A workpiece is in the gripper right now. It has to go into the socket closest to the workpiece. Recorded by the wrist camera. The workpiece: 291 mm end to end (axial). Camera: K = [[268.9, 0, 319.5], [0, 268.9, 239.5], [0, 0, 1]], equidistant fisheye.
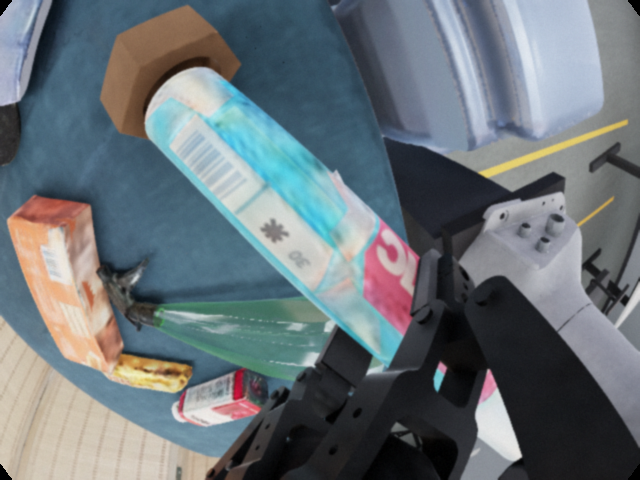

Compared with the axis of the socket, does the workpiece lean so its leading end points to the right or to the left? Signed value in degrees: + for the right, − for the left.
-6

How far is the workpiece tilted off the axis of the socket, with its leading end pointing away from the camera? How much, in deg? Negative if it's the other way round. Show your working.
If it were straight, the workpiece would be seen about 56° from end-on
It's seen about 49° from end-on
Its tail end leans 56 - 49 = 7° nearer to the camera, so its leading end points further from the camera
Final answer: 7

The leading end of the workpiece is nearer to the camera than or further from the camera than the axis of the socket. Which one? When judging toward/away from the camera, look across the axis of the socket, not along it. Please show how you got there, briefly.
Leading end at (181,104), socket at (183,93)
Gap along the axis ≈ 10.6 mm
Pushed straight in, it lands at (172,92)
Its miss has a component of 7.6 px nearer to the camera
Scale that way ≈ 1.03 px/mm
Offset = 7.6 / 1.03 = 7.4 mm
Final answer: nearer
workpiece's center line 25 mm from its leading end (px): (209,131)
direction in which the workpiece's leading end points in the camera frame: [-0.72, -0.69, 0.00]
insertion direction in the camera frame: [-0.64, -0.76, -0.12]
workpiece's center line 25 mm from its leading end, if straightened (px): (207,136)
